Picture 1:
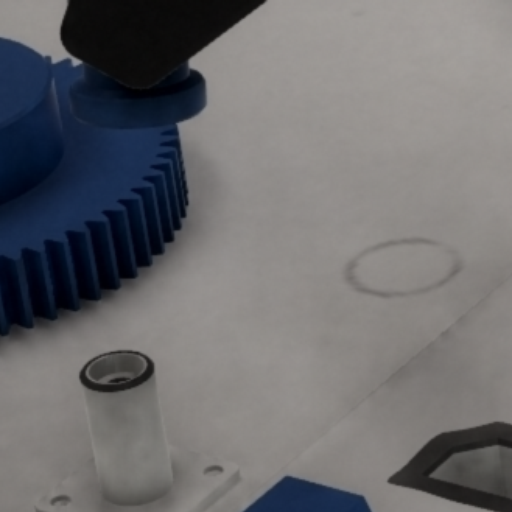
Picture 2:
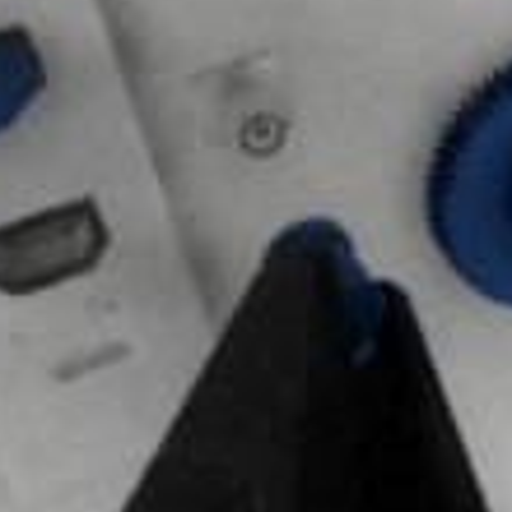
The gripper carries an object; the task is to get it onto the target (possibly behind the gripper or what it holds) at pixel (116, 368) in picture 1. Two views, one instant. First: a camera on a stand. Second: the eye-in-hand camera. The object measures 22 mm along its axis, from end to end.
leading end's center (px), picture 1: (139, 111)
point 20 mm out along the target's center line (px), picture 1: (87, 210)
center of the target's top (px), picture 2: (264, 136)
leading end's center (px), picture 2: (304, 253)
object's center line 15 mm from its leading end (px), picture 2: (343, 317)
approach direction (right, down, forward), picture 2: [-0.30, -0.36, 0.88]
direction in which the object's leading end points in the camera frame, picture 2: [-0.38, -0.50, 0.77]
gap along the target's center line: 29.2 mm
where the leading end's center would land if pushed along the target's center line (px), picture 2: (256, 175)
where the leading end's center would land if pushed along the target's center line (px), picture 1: (179, 344)
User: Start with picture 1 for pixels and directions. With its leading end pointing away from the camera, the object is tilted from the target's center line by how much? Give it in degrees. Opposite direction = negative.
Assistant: -10
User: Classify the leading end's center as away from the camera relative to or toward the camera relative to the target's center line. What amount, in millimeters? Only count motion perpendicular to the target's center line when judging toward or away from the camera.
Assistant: away, 2.9 mm
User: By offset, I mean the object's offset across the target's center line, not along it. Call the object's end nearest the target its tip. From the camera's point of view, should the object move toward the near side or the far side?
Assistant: Toward the near side.
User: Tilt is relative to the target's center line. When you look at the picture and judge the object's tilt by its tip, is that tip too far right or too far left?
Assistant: The tip is too far left.
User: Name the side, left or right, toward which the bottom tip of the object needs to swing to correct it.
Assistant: right
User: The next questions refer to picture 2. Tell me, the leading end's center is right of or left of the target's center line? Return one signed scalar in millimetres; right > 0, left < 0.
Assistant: -1.7
